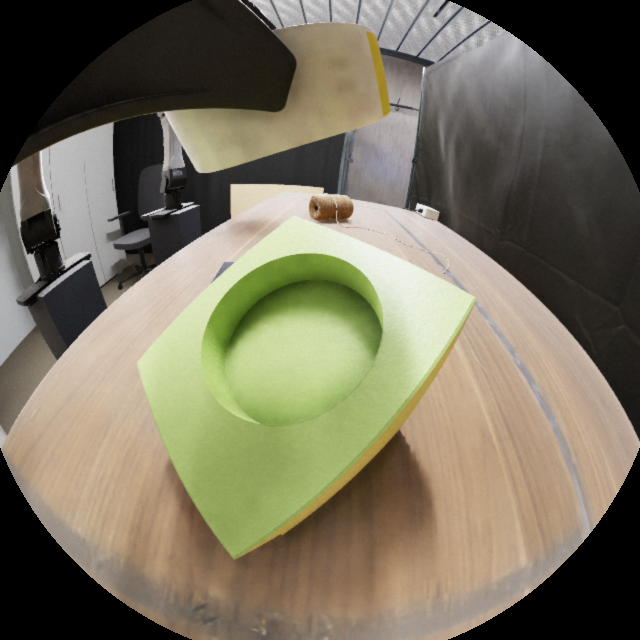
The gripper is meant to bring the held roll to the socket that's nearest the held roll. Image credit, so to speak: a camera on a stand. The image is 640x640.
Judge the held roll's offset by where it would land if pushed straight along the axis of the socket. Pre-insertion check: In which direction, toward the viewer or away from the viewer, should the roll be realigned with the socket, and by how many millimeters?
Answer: Toward the viewer, 37 mm
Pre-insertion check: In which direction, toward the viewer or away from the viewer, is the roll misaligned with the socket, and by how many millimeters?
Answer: Away from the viewer, 37 mm
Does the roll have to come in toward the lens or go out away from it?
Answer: in
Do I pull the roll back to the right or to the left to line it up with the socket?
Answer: left
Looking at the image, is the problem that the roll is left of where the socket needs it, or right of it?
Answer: It's right of it.
